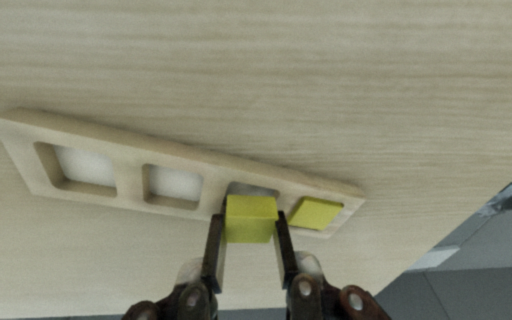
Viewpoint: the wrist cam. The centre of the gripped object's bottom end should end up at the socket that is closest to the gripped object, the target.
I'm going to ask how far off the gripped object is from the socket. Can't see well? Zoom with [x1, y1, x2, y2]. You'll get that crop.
[190, 160, 290, 260]
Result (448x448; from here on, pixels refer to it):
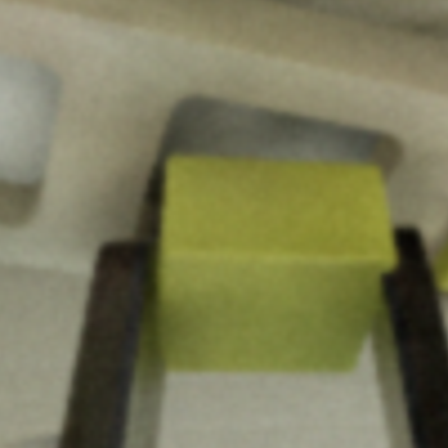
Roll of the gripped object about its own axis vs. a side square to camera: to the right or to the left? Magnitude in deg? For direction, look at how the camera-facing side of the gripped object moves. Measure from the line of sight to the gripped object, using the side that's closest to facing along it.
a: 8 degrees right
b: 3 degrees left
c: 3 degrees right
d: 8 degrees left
a
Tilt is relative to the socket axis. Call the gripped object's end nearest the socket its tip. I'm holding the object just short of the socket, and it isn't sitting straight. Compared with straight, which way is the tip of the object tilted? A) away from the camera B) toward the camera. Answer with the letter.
B
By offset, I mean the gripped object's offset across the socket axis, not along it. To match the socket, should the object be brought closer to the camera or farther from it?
Closer
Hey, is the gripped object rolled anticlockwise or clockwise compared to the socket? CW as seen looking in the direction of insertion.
anticlockwise
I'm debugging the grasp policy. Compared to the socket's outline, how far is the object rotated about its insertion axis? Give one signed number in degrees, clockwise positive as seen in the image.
-10°
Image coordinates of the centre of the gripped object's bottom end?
(263, 220)
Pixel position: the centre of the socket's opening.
(263, 196)
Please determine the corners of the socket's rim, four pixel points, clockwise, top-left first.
(177, 90), (412, 138), (332, 280), (128, 247)
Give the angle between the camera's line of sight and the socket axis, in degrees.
50 degrees
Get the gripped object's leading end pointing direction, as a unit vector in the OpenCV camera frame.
[-0.06, -0.63, 0.78]
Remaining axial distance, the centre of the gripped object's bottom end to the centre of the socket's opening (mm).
3.2 mm
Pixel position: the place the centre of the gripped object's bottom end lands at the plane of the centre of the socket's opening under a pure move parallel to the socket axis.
(263, 204)
